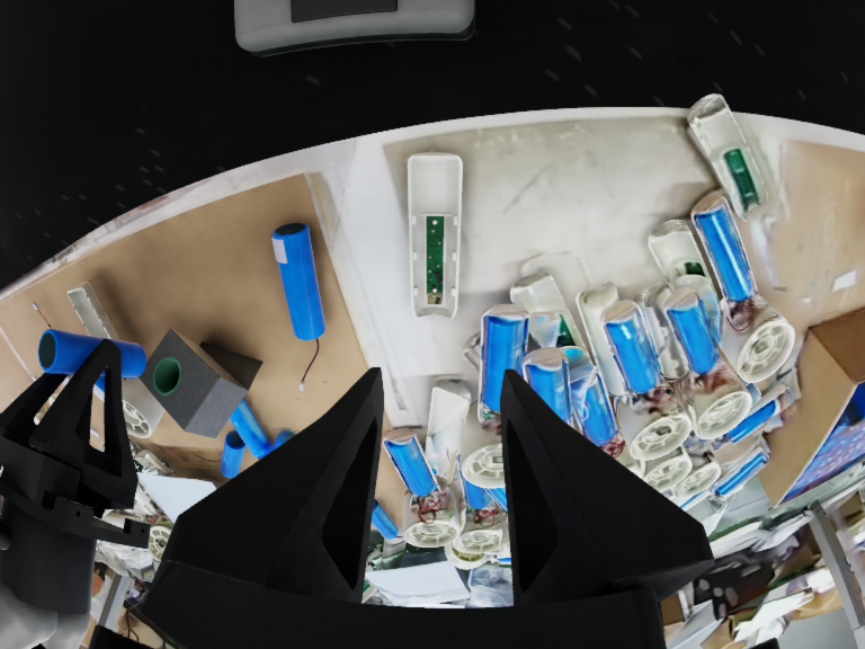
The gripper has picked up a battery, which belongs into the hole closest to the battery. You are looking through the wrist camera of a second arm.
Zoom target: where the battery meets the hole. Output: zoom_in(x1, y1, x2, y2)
zoom_in(40, 290, 240, 490)
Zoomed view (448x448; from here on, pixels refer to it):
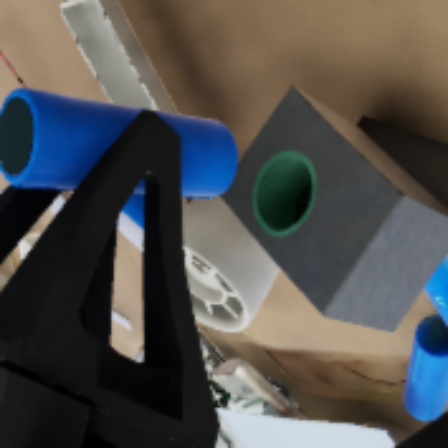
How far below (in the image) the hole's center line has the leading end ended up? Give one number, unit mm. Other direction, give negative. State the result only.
-0.5
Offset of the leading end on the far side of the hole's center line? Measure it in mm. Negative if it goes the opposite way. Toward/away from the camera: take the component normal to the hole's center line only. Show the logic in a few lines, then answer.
Leading end at (214, 159), hole at (283, 193)
Gap along the axis ≈ 26.7 mm
Pushed straight in, it lands at (267, 184)
Its miss has a component of 18.0 px further from the camera
Scale that way ≈ 2.27 px/mm
Offset = 18.0 / 2.27 = 7.9 mm
Answer: 7.9
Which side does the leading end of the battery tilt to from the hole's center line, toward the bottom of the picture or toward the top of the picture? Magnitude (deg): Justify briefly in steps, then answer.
Leading end at (214, 159)
50 mm back along its center line: (87, 145)
If it were straight, that would be at (95, 99)
The difference has a component of 44.7 px toward the bottom of the picture
At about 3.99 px/mm, that's 44.7 / 3.99 = 11.2 mm
Its back end leans asin(11.2 / 50) = 13° that way, so its leading end points toward the top of the picture
Answer: 13 degrees up
